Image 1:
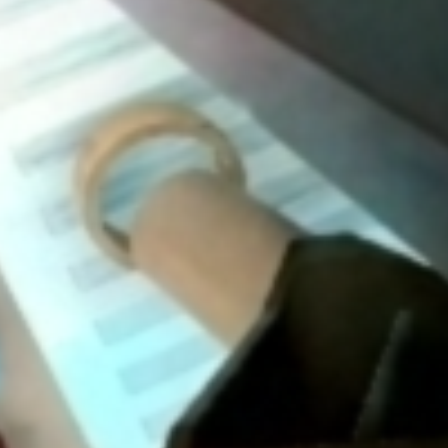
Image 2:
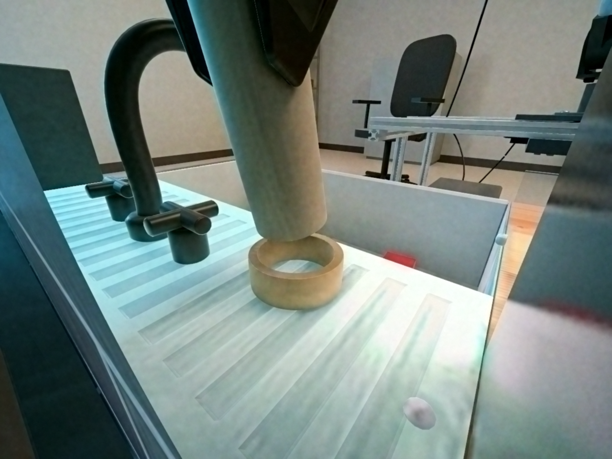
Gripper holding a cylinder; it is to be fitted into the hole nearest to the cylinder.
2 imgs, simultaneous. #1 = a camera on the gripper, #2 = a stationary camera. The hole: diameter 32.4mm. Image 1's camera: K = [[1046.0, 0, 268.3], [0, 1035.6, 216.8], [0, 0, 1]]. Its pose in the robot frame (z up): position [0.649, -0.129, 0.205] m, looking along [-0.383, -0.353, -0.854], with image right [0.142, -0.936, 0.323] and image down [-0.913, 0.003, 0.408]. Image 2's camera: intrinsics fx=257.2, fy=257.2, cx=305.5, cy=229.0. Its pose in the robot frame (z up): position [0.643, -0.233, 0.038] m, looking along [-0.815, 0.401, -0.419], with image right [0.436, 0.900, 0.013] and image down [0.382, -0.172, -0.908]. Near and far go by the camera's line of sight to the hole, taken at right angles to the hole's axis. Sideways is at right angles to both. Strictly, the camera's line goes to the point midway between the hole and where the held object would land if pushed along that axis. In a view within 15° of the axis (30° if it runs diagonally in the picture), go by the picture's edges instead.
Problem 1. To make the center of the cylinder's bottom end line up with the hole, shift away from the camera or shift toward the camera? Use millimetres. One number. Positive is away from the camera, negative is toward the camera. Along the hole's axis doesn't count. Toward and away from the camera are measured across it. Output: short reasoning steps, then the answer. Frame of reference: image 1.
Image 1: leading end at (187, 228), hole at (167, 199)
Image 2: leading end at (291, 220), hole at (296, 250)
Let g be the gap along the axis, d the offset away from image 1's camera, and s the offset to the right in image 1
s ≈ 0.5 mm
In image 1 it looks 8.0 mm out along the axis: 0.46 g + 0.89 d = 8.0
In image 2 it looks 12.3 mm out along the axis: 0.87 g + 0.26 d - 0.42 s = 12.3
Solving: g = 13.8 mm, d = 1.8 mm
Answer: -1.8
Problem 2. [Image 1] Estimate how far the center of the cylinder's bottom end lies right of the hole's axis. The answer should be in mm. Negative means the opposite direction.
0.5
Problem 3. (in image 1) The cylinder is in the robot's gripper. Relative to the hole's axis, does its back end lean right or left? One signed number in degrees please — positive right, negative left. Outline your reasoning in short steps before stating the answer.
Leading end at (187, 228)
30 mm back along its center line: (254, 279)
If it were straight, that would be at (225, 289)
The difference has a component of 30.1 px right
At about 4.89 px/mm, that's 30.1 / 4.89 = 6.2 mm
Its back end leans asin(6.2 / 30) = 12° that way, so its leading end points left
Answer: 12
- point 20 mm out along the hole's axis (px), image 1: (188, 234)
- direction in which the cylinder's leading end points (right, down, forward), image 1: [-0.52, -0.34, 0.78]
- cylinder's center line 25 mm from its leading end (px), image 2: (279, 161)
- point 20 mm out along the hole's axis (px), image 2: (296, 206)
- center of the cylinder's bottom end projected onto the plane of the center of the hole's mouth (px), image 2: (292, 250)
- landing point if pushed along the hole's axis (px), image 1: (172, 204)
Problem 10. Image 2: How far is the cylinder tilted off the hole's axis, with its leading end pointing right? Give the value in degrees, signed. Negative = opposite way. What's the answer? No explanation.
10
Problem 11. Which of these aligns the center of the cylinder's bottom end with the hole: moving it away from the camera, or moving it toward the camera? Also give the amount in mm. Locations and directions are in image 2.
toward, 0.6 mm
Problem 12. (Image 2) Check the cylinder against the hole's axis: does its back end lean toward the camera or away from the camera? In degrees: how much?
toward, 8°
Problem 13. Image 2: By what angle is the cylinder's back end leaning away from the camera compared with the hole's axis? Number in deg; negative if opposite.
-8
